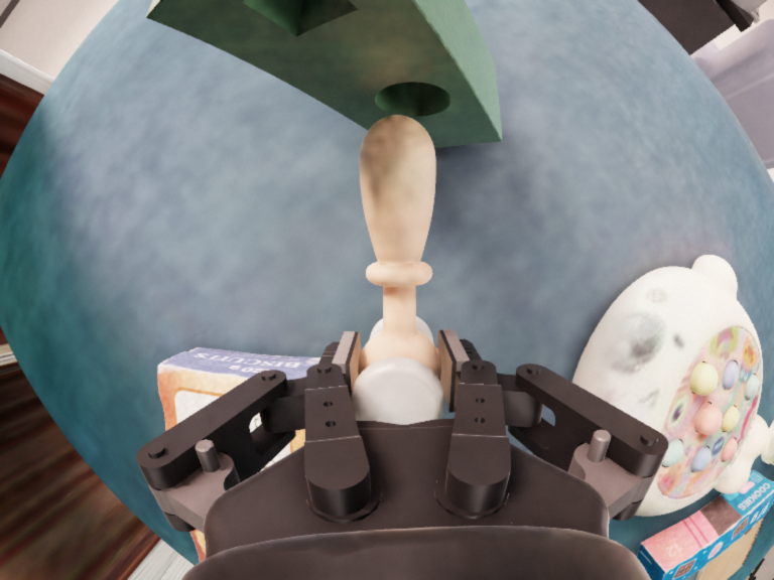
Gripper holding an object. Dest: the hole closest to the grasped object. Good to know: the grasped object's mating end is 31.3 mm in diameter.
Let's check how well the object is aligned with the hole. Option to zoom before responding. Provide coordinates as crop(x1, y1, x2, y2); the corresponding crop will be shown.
crop(220, 20, 580, 380)
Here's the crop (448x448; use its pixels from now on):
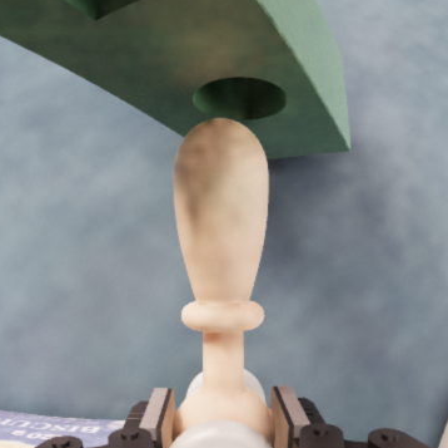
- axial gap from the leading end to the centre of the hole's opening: 9.4 mm
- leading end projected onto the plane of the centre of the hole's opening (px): (219, 96)
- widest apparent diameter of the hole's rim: 94 px
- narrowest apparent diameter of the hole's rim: 43 px
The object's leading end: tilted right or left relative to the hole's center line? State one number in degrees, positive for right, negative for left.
-1.2
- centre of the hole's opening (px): (240, 100)
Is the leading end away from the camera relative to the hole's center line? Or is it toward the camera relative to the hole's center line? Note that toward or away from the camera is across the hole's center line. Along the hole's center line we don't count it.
toward
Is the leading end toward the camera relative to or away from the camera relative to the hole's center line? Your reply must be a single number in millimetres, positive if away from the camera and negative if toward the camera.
-3.1
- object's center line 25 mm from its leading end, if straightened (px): (219, 188)
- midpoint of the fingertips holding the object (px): (223, 418)
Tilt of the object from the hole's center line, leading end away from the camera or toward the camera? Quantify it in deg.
toward, 8.3°
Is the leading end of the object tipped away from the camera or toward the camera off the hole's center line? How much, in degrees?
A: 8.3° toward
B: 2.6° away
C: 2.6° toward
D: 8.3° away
A
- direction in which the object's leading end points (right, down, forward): [-0.01, -0.98, -0.19]
